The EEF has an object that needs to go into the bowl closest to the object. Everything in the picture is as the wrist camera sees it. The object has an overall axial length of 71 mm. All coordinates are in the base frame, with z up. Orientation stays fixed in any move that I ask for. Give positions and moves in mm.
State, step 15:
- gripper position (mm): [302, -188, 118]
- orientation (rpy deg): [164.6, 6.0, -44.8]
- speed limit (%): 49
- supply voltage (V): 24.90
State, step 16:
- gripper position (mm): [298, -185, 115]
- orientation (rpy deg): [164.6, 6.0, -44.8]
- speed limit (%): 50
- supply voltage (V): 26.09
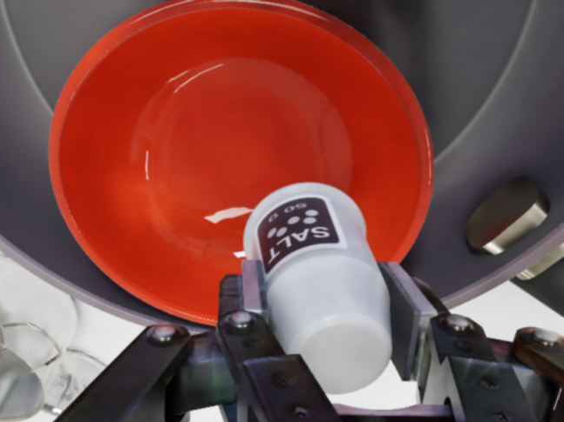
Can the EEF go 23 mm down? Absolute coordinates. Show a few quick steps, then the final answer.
Now at [298, -185, 115]
Move by [0, 0, -23]
x: 298 + 0 = 298
y: -185 + 0 = -185
z: 115 - 23 = 92
So: [298, -185, 92]

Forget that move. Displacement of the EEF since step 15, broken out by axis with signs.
[-4, 3, -3]

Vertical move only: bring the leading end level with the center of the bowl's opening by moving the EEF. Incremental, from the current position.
[0, 0, -26]
